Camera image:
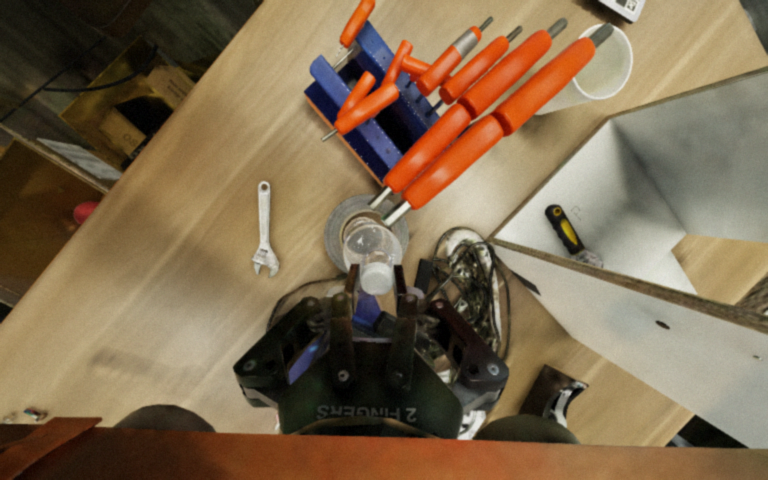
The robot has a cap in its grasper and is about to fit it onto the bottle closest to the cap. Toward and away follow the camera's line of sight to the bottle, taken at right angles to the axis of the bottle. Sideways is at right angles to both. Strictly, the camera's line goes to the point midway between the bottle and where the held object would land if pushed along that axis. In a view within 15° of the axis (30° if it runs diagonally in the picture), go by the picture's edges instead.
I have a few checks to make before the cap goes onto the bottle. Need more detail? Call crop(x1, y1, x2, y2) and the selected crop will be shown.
crop(320, 210, 420, 310)
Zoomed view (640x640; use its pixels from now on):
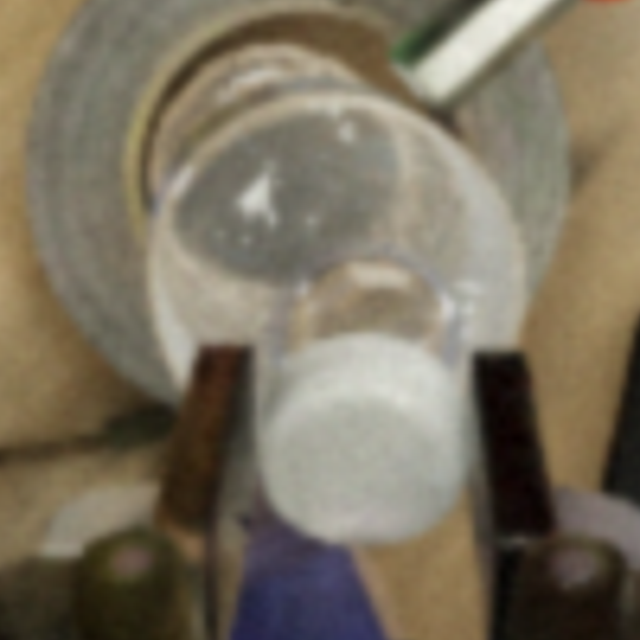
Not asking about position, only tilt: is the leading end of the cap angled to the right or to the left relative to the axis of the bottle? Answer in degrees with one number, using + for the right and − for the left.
16
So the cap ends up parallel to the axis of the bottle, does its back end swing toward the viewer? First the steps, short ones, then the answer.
Leading end at (364, 416)
10 mm back along its center line: (362, 470)
If it were straight, that would be at (373, 440)
The difference has a component of 25.8 px away from the viewer
At about 7.77 px/mm, that's 25.8 / 7.77 = 3.3 mm
Its back end leans asin(3.3 / 10) = 19° that way, so its leading end points toward the viewer
So: yes
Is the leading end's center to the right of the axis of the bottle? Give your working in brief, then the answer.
Leading end at (364, 416), bottle at (372, 345)
Gap along the axis ≈ 26.7 mm
Pushed straight on, it lands at (342, 360)
Its miss has a component of 33.6 px to the left
Scale that way ≈ 6.98 px/mm
Offset = 33.6 / 6.98 = 4.8 mm
So: no
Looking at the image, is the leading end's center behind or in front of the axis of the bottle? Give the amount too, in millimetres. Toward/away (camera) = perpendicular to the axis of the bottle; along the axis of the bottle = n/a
0.4 mm behind
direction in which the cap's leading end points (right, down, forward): [0.00, -0.56, 0.83]
